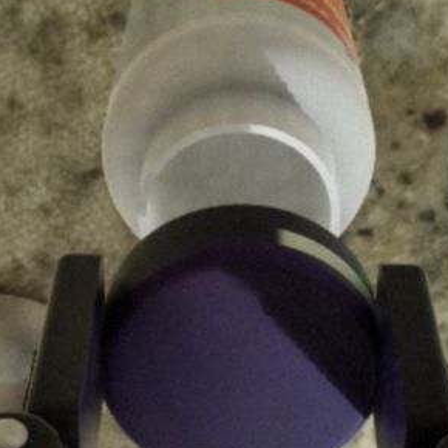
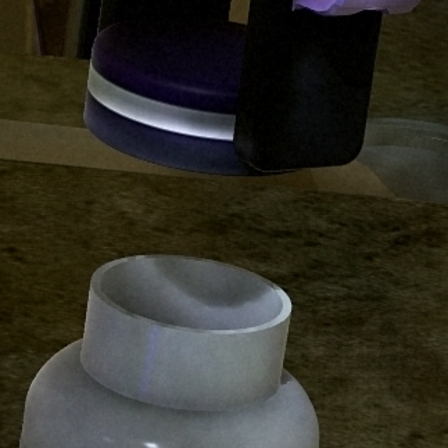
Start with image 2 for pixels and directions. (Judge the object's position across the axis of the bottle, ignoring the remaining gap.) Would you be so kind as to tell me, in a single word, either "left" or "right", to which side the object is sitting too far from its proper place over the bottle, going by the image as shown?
left
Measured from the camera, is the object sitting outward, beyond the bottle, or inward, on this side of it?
Inward
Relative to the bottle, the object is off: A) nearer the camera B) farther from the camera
A
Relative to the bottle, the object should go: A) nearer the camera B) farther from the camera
B
